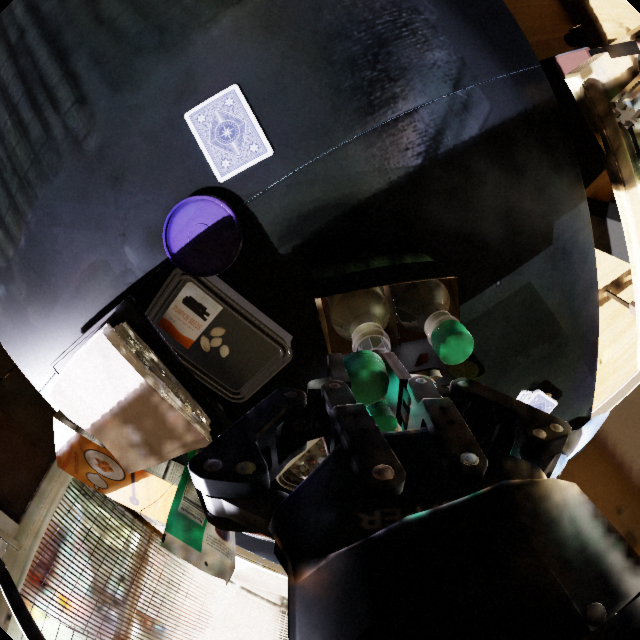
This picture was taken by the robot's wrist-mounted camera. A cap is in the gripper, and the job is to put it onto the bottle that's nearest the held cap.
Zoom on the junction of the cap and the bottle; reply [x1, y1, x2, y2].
[300, 290, 420, 410]
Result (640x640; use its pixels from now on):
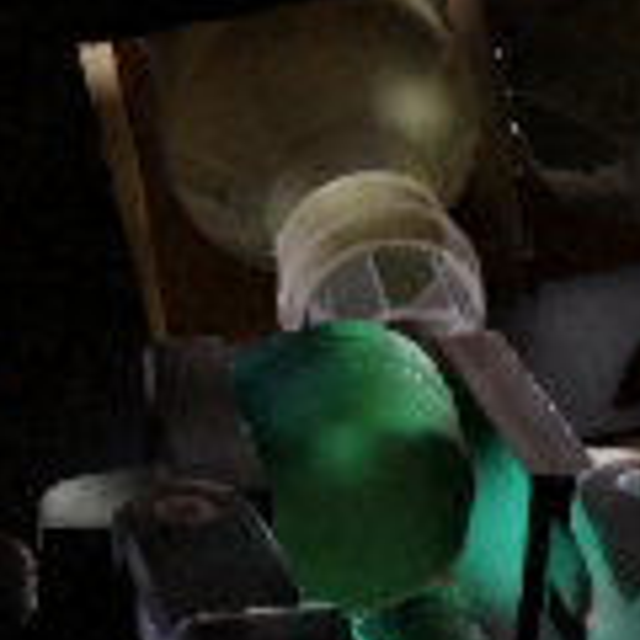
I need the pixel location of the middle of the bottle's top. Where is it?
(409, 380)
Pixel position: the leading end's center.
(327, 418)
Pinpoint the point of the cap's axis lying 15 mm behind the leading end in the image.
(352, 510)
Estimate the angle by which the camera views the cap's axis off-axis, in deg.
39°
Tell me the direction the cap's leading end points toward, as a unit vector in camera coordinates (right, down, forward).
[-0.06, -0.47, 0.88]
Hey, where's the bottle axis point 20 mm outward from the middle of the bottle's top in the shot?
(445, 487)
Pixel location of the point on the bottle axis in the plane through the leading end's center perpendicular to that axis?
(433, 452)
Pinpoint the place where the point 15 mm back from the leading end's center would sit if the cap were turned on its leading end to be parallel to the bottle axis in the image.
(349, 507)
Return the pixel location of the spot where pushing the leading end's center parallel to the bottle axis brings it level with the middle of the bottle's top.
(308, 347)
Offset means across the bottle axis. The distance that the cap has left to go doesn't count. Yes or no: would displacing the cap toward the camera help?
No
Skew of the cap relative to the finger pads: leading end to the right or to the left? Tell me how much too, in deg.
0°
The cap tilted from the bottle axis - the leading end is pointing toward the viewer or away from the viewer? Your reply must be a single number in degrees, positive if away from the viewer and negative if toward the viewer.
-2
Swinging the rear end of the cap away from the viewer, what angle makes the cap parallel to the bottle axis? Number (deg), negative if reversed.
-2
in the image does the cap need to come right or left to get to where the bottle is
right
